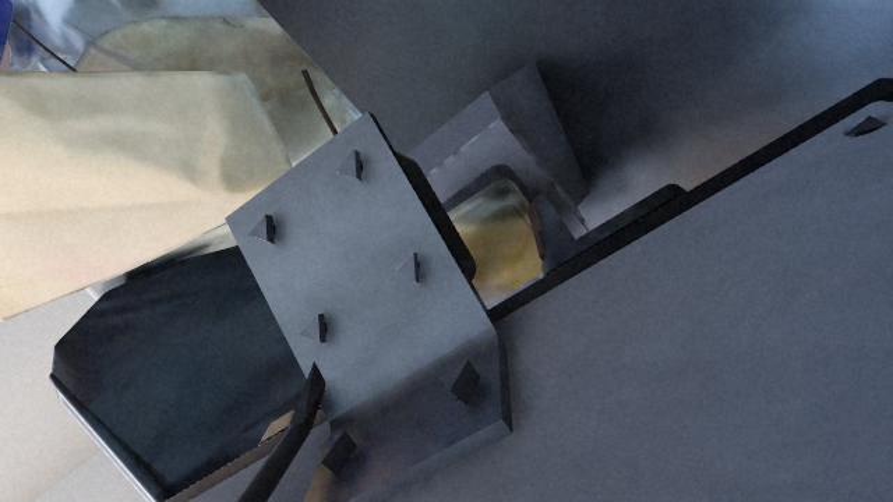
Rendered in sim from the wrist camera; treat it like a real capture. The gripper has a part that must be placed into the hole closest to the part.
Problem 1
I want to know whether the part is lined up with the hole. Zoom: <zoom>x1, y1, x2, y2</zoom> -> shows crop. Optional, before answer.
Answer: <zoom>380, 150, 600, 370</zoom>
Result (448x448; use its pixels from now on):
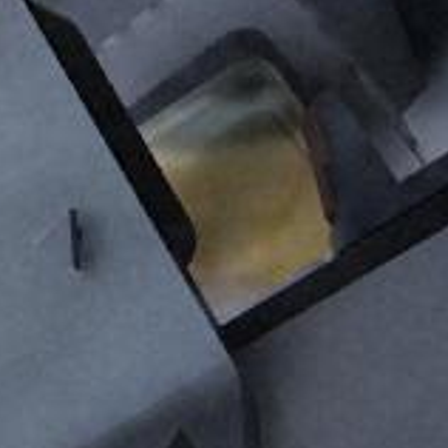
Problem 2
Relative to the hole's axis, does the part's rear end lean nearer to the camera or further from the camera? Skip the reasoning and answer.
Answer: nearer
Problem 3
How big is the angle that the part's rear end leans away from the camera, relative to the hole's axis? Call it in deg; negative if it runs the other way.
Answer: -3
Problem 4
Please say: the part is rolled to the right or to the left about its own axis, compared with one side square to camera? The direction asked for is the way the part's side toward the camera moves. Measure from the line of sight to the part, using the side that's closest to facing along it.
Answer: left
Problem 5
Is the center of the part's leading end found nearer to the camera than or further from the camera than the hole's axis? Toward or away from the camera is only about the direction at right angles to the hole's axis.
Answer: further
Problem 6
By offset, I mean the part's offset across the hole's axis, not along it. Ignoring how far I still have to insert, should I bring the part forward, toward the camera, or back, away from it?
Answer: I should bring it forward.
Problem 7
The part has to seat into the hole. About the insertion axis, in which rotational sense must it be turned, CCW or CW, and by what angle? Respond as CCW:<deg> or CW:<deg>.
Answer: CCW:4
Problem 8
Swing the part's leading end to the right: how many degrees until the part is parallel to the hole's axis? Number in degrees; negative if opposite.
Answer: -1
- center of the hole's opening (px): [225, 152]
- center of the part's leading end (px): [227, 175]
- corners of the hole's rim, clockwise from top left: [78, 144], [249, 14], [367, 160], [204, 272]
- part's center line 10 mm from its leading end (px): [235, 206]
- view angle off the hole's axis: 32°
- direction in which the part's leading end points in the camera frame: [-0.06, -0.51, 0.86]
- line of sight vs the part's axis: 30°
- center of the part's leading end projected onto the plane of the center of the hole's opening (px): [224, 164]
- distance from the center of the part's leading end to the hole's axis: 2.4 mm
